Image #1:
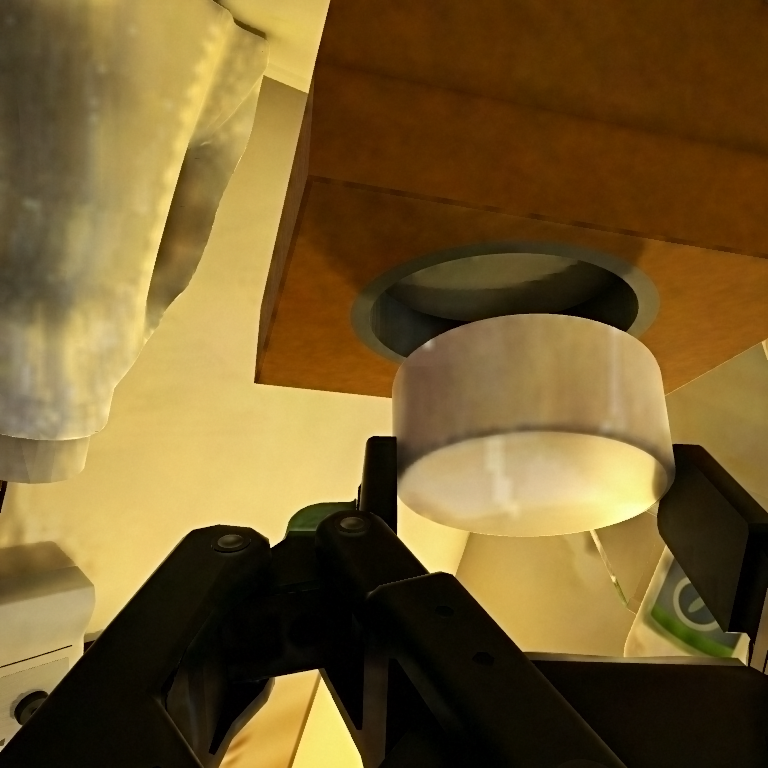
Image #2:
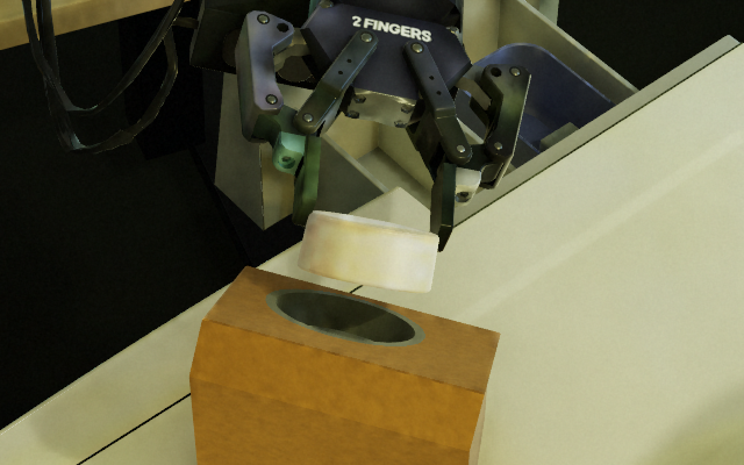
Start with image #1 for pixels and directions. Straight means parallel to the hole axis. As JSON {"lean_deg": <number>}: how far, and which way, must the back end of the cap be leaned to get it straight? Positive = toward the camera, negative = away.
{"lean_deg": -10}
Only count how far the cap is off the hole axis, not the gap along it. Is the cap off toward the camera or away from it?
toward
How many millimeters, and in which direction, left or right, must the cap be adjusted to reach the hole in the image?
4 mm, left
